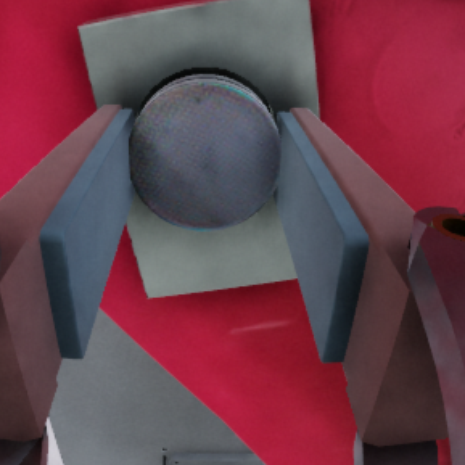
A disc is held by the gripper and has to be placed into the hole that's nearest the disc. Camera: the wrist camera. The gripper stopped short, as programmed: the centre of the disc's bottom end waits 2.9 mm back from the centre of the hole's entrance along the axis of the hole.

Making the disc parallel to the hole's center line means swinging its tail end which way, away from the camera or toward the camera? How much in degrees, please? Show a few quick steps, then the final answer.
Leading end at (205,144)
10 mm back along its center line: (204,156)
If it were straight, that would be at (205,160)
The difference has a component of 4.2 px toward the camera
At about 4.3 px/mm, that's 4.2 / 4.3 = 1.0 mm
Its tail end leans asin(1.0 / 10) = 6° that way, so its leading end points away from the camera
Answer: Away, 6°
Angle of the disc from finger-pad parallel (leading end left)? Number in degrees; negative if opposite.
0
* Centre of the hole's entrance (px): (204,137)
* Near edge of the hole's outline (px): (203,66)
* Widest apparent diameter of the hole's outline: 143 px
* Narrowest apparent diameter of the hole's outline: 133 px
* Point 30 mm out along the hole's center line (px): (206,194)
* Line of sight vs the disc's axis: 16°
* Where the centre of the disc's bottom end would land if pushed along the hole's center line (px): (204,139)
